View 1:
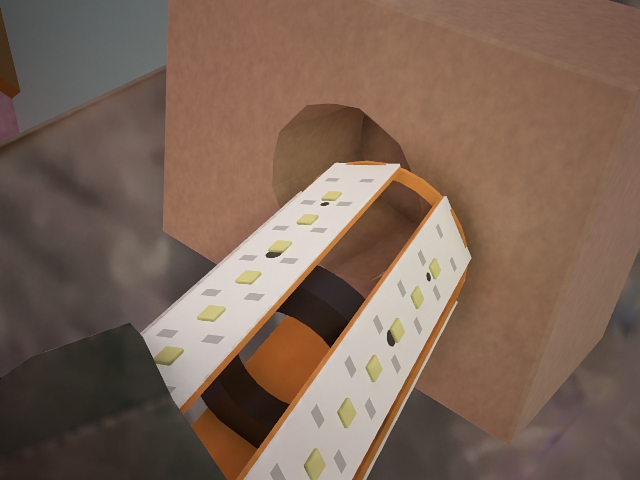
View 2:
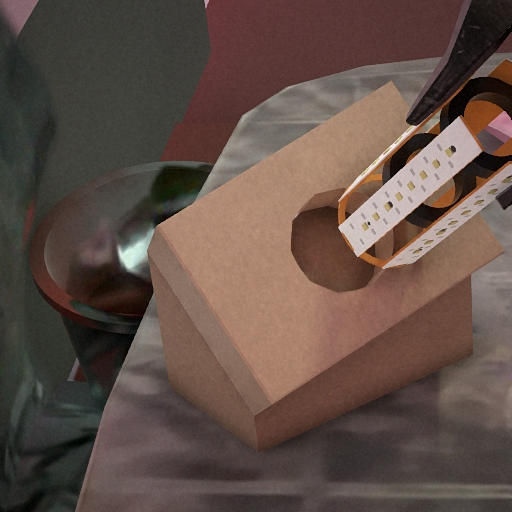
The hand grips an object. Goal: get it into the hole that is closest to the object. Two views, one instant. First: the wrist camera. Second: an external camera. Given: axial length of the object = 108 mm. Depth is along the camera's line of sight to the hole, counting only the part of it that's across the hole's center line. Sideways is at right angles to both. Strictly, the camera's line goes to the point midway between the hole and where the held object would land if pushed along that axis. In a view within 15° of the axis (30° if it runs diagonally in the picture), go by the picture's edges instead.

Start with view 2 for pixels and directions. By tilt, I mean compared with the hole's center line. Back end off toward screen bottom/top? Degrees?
Toward screen top, 10°

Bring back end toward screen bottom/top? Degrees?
Toward screen bottom, 10°

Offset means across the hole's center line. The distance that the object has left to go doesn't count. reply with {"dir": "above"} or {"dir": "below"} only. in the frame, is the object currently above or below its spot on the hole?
{"dir": "above"}

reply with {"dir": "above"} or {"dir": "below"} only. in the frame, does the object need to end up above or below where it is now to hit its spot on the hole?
{"dir": "below"}

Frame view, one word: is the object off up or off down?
up

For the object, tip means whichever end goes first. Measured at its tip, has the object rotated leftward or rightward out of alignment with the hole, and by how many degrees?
Leftward, 12°

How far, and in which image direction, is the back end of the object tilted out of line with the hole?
12° to the right

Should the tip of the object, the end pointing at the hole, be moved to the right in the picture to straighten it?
Yes

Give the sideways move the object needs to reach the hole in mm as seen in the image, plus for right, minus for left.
-15.2 mm
